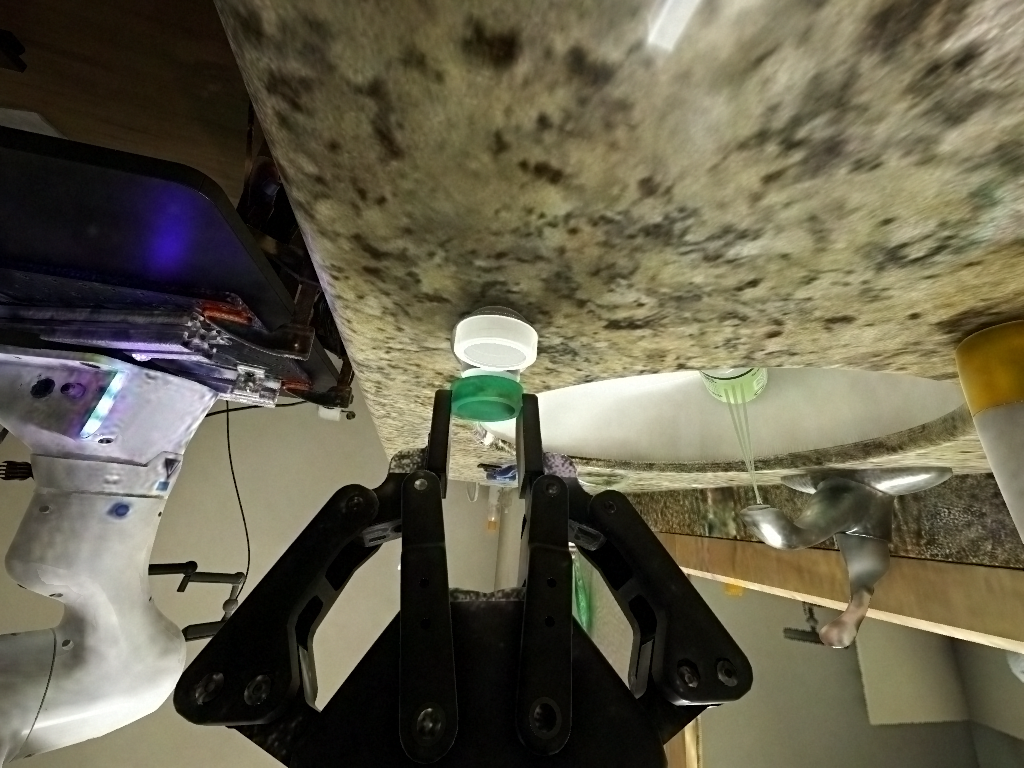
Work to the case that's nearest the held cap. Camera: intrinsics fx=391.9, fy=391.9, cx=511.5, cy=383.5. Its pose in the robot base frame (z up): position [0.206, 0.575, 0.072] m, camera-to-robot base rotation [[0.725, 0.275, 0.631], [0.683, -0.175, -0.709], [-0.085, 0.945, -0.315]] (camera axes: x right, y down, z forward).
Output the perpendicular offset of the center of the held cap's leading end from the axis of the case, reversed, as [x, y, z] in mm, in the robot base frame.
[8.2, -9.3, 0.0]

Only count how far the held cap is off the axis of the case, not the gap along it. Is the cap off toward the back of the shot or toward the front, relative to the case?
Toward the front

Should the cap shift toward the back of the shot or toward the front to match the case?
Toward the back

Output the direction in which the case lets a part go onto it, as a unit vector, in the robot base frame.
[0.00, 0.00, -1.00]

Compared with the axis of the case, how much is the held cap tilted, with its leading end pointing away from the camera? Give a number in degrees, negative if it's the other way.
6

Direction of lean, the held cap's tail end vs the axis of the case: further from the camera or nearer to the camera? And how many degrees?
nearer, 6°

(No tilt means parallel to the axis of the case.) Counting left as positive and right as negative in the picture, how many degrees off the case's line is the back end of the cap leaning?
-4°

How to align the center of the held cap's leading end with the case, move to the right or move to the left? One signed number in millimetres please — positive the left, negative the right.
-0.8

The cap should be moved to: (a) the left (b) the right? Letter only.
b

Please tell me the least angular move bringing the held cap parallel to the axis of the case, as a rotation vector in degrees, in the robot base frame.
[7, 0, 0]

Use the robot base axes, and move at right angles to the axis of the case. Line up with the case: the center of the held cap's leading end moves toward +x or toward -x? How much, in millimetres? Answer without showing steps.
+x, 8.2 mm

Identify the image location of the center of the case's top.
x=490, y=377

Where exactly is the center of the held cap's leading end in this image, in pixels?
x=486, y=390

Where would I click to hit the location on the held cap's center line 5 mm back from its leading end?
x=486, y=401

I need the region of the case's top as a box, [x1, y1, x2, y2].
[460, 367, 519, 387]

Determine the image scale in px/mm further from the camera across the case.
0.7

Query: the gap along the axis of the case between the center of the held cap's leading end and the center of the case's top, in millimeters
9.9 mm

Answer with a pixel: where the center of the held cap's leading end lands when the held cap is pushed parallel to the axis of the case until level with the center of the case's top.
x=489, y=368

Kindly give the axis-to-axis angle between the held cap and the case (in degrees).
7°
